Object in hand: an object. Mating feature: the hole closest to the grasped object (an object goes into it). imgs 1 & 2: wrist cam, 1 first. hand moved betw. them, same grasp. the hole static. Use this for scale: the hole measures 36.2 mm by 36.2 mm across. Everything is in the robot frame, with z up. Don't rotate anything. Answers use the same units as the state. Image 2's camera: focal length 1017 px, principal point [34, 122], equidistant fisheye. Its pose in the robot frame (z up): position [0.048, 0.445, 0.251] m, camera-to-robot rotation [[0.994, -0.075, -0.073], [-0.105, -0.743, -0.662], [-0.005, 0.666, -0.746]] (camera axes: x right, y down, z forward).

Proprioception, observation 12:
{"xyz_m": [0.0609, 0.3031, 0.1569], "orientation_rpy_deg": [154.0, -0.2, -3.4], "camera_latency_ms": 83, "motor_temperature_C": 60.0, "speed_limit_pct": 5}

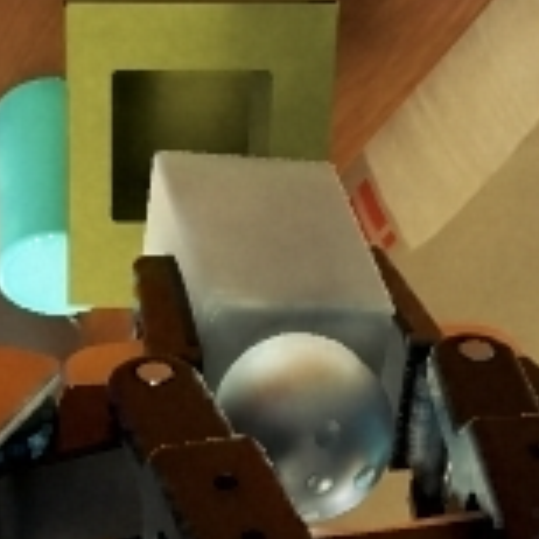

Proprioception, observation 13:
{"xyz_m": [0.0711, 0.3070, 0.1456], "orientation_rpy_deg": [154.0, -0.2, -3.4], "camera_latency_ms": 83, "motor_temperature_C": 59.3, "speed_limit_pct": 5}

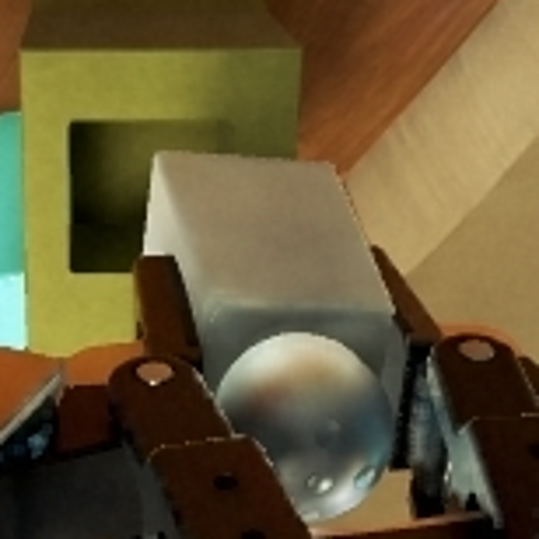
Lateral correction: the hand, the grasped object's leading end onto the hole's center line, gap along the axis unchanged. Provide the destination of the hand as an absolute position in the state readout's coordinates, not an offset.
[0.0562, 0.3066, 0.1458]
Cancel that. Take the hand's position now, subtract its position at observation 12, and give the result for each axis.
[0.0102, 0.0039, -0.0113]
